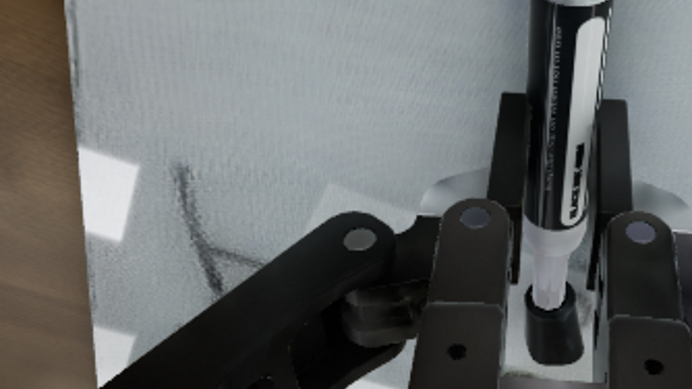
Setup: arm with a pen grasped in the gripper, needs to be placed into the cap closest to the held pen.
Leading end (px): [548, 296]
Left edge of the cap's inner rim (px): [533, 298]
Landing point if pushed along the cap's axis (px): [550, 317]
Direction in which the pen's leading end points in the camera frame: [-0.04, 0.73, 0.68]
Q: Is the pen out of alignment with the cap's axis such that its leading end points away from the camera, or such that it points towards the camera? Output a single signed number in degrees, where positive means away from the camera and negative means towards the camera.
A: 1
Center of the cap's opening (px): [550, 297]
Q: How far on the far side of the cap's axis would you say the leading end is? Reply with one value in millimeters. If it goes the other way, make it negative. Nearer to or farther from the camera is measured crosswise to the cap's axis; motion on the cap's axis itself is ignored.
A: -7.1
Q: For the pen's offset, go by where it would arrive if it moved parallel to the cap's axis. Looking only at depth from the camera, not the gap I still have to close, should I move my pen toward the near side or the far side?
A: Toward the far side.
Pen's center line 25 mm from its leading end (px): [552, 239]
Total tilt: 6°
